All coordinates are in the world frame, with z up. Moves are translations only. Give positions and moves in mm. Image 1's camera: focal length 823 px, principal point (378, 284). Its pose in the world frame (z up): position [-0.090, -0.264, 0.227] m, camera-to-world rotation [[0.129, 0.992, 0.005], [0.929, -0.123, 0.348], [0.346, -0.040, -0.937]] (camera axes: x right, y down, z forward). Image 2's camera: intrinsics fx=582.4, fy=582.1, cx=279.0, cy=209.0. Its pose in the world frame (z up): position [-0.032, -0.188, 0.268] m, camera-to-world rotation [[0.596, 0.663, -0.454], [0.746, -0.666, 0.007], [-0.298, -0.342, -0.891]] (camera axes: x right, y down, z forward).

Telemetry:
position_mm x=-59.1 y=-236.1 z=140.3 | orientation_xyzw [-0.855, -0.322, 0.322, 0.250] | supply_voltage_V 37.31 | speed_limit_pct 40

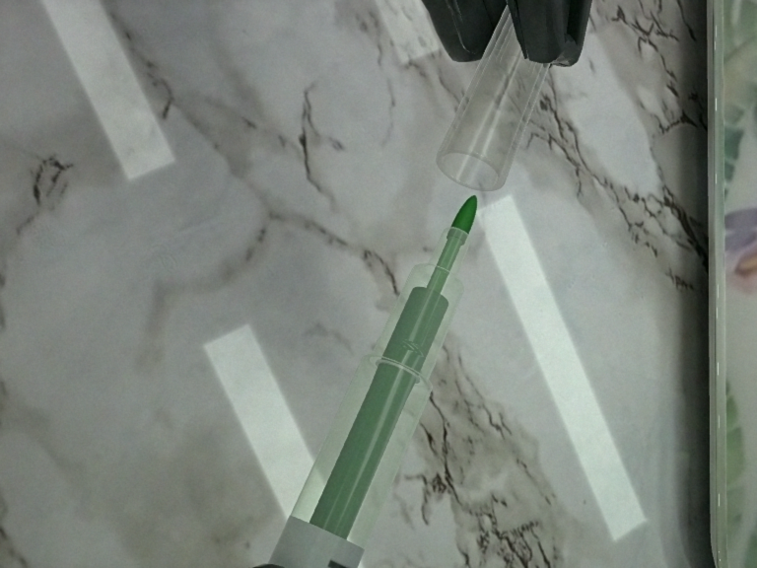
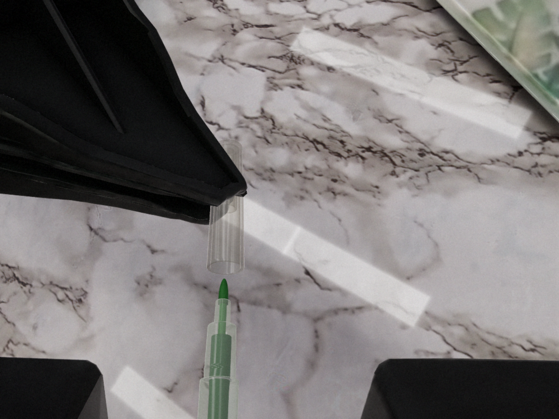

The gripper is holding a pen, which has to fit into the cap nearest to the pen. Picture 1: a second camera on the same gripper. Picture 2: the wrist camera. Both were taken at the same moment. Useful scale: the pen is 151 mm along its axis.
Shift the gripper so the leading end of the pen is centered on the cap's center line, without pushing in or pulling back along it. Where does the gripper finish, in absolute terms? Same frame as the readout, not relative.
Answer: x=-59.4 y=-237.1 z=137.3
